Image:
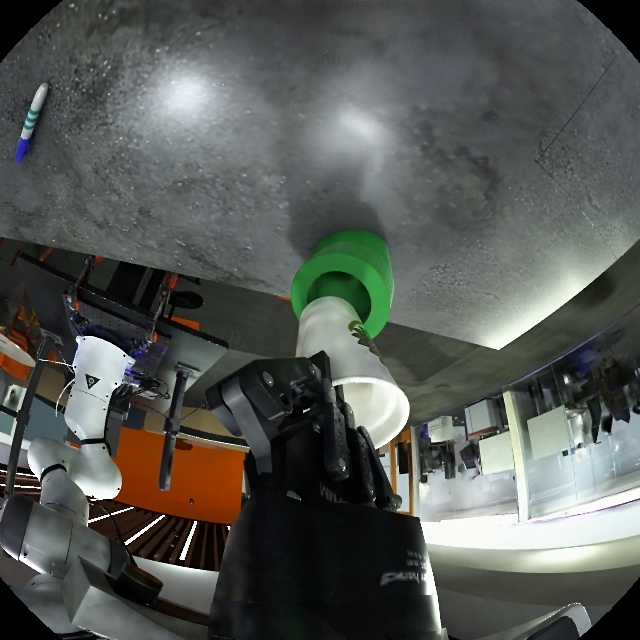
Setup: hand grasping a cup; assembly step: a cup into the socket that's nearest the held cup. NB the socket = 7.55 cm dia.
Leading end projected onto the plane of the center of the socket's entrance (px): x=331, y=316
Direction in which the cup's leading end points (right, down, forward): [-0.08, -0.50, 0.86]

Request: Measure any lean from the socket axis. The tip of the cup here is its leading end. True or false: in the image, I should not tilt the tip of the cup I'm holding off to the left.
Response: True

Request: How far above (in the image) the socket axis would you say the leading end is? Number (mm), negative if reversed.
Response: -19

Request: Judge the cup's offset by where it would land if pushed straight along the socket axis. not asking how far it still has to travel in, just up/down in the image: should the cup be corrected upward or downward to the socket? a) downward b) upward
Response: b
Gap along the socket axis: 12 mm

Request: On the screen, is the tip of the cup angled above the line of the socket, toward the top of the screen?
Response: Yes

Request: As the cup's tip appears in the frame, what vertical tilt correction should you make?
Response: Tip tilted down
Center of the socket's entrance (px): x=338, y=302
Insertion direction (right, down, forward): [0.31, -0.45, 0.84]
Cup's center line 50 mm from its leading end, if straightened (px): x=314, y=344
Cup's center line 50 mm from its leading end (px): x=333, y=347
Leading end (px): x=328, y=321
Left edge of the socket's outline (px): x=306, y=298
